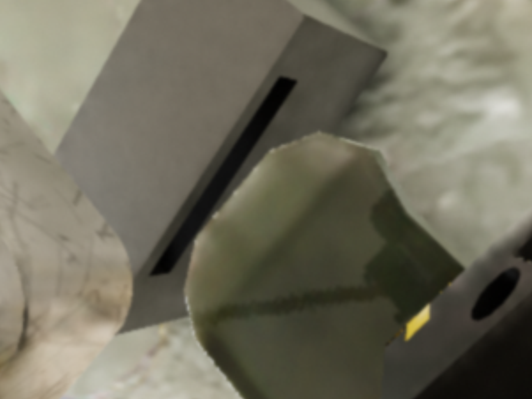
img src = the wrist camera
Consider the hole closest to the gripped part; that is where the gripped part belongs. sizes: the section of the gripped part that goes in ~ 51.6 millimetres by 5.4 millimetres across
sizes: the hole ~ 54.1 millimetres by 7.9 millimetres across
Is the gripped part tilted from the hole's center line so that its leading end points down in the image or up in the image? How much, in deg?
up, 5°
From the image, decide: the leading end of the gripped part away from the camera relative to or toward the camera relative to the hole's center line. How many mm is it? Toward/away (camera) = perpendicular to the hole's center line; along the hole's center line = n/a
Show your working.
Leading end at (234, 196), hole at (220, 181)
Gap along the axis ≈ 7.1 mm
Pushed straight in, it lands at (211, 175)
Its miss has a component of 11.0 px toward the camera
Scale that way ≈ 2.08 px/mm
Offset = 11.0 / 2.08 = 5.3 mm
So: toward, 5.3 mm
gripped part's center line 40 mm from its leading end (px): (359, 339)
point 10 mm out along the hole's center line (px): (252, 211)
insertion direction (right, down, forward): [-0.72, -0.66, 0.21]
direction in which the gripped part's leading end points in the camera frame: [-0.65, -0.73, 0.20]
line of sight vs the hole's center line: 65°
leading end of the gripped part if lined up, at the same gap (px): (242, 202)
